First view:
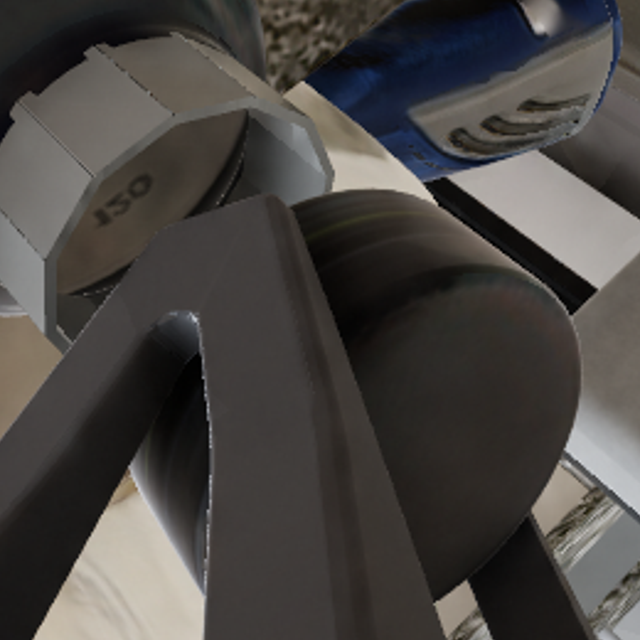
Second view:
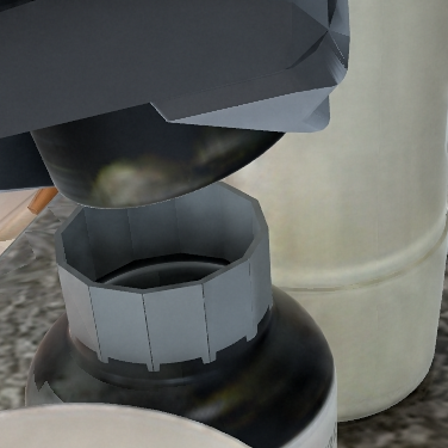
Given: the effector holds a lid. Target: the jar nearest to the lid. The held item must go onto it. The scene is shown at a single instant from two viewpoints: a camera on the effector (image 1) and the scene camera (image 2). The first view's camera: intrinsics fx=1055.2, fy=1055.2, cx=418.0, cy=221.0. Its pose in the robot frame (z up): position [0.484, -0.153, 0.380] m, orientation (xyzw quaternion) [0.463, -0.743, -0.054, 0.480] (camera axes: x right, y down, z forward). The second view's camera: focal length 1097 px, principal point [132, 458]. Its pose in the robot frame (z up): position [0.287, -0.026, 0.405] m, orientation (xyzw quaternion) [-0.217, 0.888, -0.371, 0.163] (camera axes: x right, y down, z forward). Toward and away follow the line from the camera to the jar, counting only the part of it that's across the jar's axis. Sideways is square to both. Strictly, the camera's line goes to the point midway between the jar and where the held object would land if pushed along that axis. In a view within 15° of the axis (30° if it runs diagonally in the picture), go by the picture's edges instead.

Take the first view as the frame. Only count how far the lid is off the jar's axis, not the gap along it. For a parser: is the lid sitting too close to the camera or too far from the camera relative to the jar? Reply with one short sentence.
It is too far from the camera.
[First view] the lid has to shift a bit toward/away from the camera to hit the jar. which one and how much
toward, 6 mm
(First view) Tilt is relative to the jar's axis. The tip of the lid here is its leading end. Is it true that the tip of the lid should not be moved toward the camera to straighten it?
No
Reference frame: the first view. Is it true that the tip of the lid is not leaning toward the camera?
Yes
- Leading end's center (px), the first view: [316, 368]
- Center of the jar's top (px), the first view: [200, 248]
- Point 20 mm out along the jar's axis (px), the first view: [300, 345]
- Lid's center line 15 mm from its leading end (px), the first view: [385, 445]
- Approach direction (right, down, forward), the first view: [-0.66, -0.52, 0.53]
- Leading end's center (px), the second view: [177, 134]
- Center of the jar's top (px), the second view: [158, 231]
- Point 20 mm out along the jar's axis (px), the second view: [146, 132]
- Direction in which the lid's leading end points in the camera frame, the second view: [0.35, 0.70, 0.62]
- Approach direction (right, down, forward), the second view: [0.13, 0.73, 0.67]
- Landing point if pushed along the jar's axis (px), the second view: [188, 234]
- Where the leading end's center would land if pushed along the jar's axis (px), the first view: [219, 273]
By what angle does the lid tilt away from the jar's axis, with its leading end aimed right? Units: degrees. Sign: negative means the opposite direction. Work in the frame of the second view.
+13
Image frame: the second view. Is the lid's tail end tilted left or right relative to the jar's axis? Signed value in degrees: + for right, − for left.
-13
